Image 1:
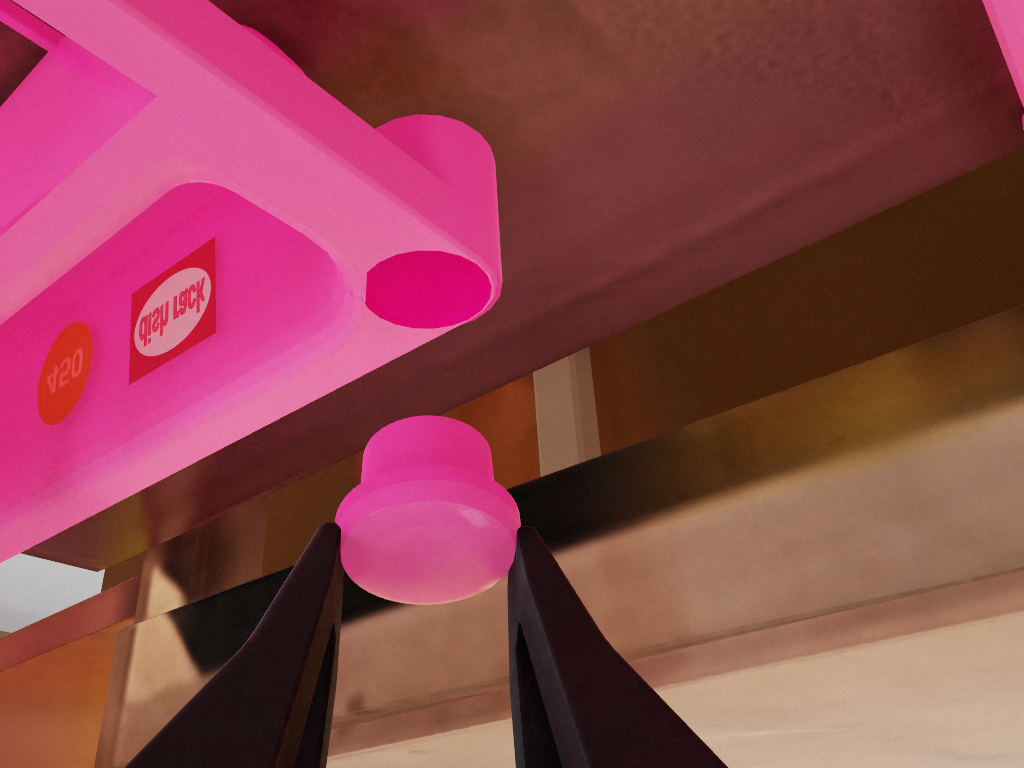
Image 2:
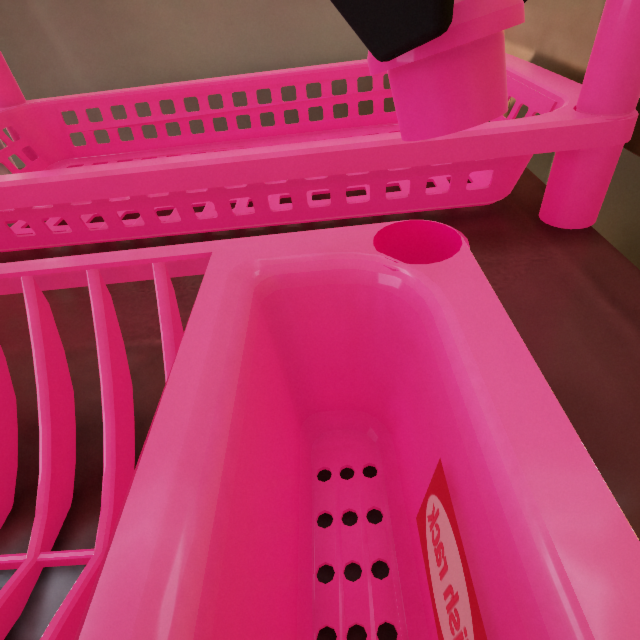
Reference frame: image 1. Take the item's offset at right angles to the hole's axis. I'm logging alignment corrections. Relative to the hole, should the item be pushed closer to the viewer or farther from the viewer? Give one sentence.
It should be pushed closer to the viewer.
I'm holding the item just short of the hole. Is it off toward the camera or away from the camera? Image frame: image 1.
It's off away from the camera.
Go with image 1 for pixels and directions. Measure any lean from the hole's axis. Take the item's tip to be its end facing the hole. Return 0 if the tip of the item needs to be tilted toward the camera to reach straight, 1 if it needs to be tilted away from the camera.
0
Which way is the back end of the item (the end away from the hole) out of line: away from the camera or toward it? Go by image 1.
Toward it
